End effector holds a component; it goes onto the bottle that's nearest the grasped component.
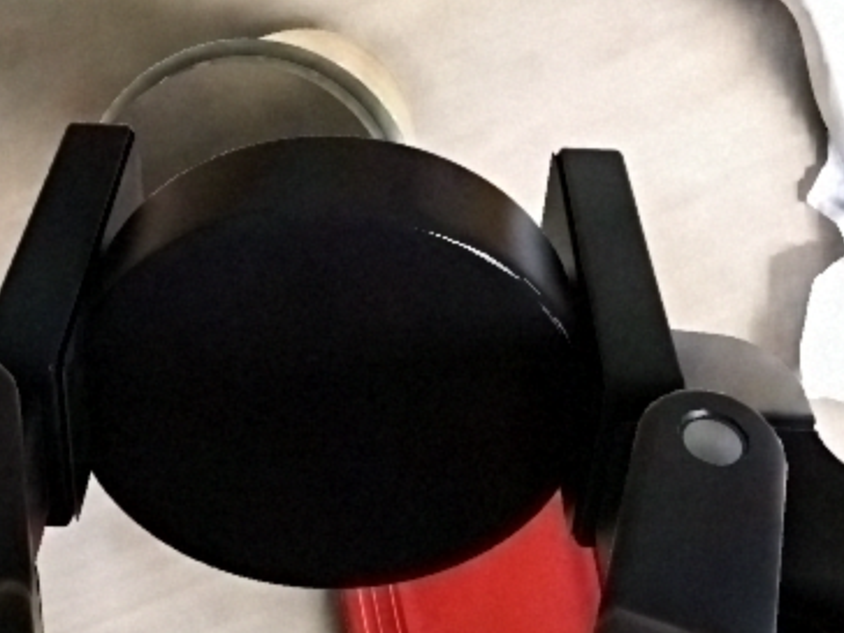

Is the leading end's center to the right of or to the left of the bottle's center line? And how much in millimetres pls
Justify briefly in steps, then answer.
Leading end at [333, 334], bottle at [236, 225]
Gap along the axis ≈ 42.0 mm
Pushed straight on, it lands at [356, 248]
Its miss has a component of 119.6 px to the right
Scale that way ≈ 7.26 px/mm
Offset = 119.6 / 7.26 = 16.5 mm
Final answer: Right, 16.5 mm
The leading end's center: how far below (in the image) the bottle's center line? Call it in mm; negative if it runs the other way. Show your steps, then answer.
Leading end at [333, 334], bottle at [236, 225]
Gap along the axis ≈ 42.0 mm
Pushed straight on, it lands at [356, 248]
Its miss has a component of 21.7 px toward the bottom of the picture
Scale that way ≈ 7.3 px/mm
Offset = 21.7 / 7.3 = 3.0 mm
Final answer: 3.0
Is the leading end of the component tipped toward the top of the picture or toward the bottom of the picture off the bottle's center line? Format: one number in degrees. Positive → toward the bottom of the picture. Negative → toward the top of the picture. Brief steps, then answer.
Leading end at [333, 334]
10 mm back along its center line: [329, 408]
If it were straight, that would be at [325, 363]
The difference has a component of 48.5 px toward the bottom of the picture
At about 10.49 px/mm, that's 48.5 / 10.49 = 4.6 mm
Its back end leans asin(4.6 / 10) = 27° that way, so its leading end points toward the top of the picture
Final answer: -27
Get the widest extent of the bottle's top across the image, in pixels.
329 px
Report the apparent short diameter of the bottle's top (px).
319 px
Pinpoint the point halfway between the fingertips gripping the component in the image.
[342, 195]
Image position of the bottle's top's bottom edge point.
[236, 390]
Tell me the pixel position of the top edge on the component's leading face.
[328, 132]
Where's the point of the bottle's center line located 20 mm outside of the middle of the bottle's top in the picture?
[211, 257]
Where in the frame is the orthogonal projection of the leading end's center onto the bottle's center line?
[174, 303]
